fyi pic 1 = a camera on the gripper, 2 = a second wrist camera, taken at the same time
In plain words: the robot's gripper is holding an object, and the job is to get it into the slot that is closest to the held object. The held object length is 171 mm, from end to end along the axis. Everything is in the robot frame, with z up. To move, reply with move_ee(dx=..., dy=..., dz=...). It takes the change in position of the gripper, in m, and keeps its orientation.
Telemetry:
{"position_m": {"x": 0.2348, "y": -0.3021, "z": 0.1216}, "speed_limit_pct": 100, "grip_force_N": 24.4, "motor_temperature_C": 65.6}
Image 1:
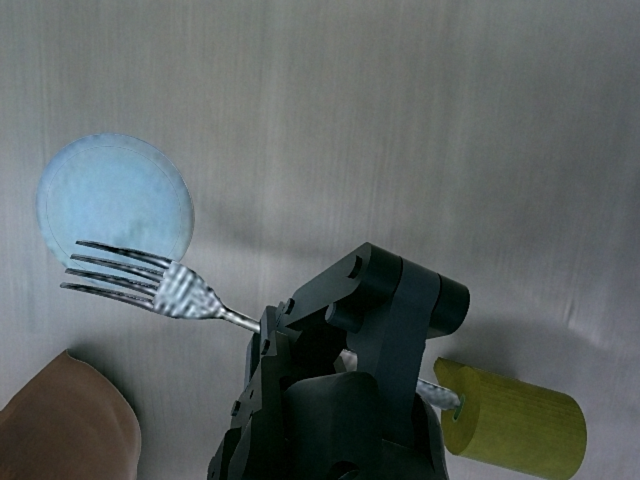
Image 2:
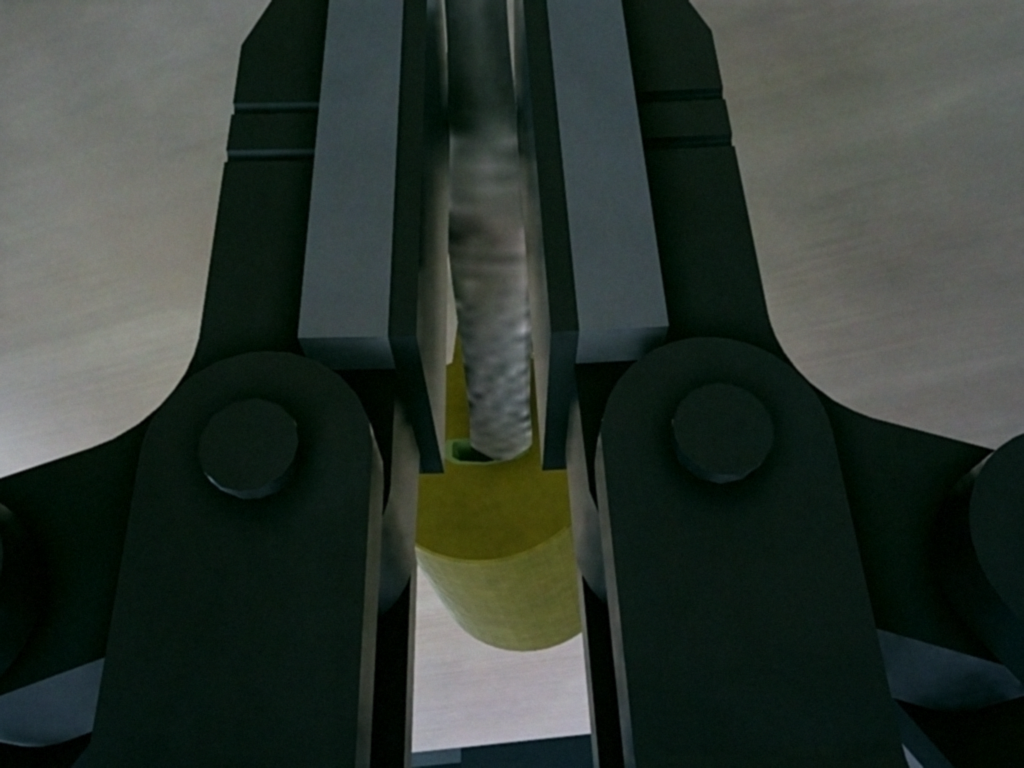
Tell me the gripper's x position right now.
0.2348
